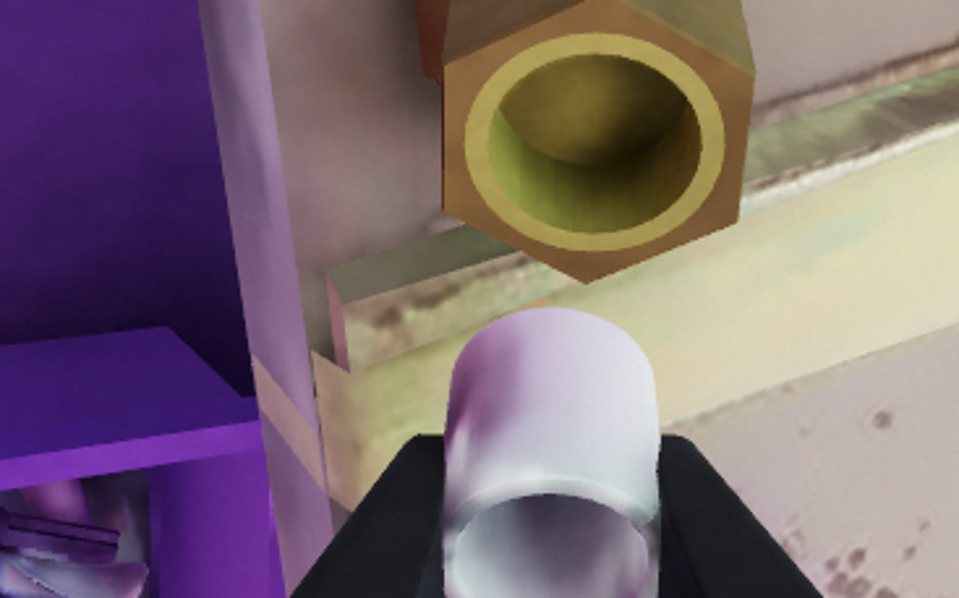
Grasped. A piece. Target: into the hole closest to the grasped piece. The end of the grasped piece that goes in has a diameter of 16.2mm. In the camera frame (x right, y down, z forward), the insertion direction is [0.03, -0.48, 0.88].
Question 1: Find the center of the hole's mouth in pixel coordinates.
[594, 146]
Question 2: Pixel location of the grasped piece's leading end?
[552, 383]
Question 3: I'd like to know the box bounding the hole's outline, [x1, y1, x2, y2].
[487, 53, 701, 233]
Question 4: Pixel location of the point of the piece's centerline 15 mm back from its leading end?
[551, 535]
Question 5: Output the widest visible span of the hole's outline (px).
214 px
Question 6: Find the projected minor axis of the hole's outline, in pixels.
179 px
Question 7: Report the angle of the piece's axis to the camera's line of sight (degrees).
43 deg
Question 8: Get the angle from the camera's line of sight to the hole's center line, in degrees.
33 deg
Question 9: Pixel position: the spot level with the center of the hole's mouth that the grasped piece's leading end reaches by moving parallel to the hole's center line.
[553, 275]
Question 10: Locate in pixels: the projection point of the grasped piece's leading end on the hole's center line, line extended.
[597, 247]
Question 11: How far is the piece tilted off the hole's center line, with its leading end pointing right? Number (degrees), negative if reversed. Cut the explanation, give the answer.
0
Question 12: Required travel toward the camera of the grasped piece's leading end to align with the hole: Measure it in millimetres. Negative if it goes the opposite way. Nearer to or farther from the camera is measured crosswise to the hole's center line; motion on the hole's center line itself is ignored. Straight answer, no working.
+13.2
